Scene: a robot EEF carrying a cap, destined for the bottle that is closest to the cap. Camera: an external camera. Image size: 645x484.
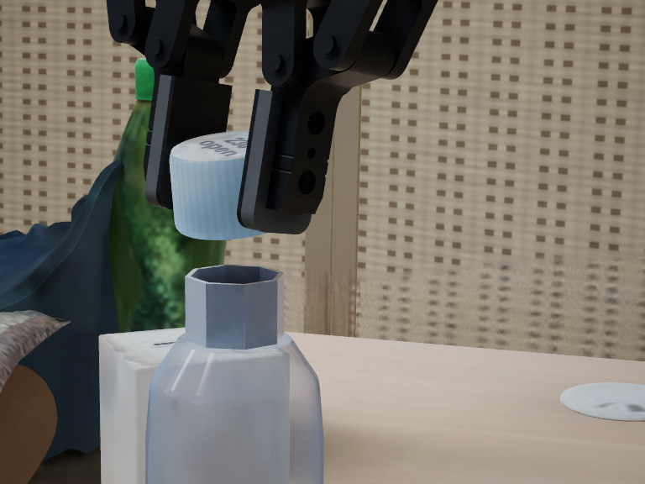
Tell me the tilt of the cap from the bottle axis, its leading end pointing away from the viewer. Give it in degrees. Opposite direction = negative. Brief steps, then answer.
If it were straight, the cap would be seen about 80° from end-on
It's seen about 73° from end-on
Its top leans 80 - 73 = 7° toward the viewer, so its leading end points away from the viewer
Final answer: 7
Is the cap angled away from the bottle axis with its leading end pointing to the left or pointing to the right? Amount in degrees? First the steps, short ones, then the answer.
Leading end at [235, 221]
20 mm back along its center line: [227, 153]
If it were straight, that would be at [235, 151]
The difference has a component of 7.6 px to the left
At about 3.58 px/mm, that's 7.6 / 3.58 = 2.1 mm
Its top leans asin(2.1 / 20) = 6° that way, so its leading end points to the right
Final answer: 6° right
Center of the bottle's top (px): [234, 274]
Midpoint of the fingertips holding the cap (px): [227, 196]
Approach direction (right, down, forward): [-0.01, 0.98, 0.19]
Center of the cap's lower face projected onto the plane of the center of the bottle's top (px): [235, 274]
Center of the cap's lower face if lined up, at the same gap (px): [234, 221]
